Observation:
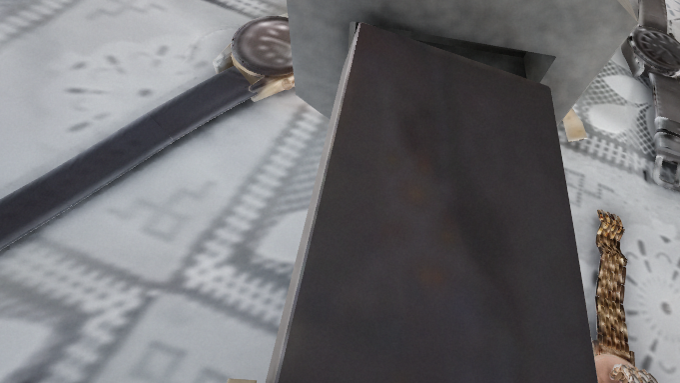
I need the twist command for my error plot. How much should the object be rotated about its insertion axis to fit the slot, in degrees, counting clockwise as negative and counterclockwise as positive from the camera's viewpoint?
11°
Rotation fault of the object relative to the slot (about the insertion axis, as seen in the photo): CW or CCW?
CW
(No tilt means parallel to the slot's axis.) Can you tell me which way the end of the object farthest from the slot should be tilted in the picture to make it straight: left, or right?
Right
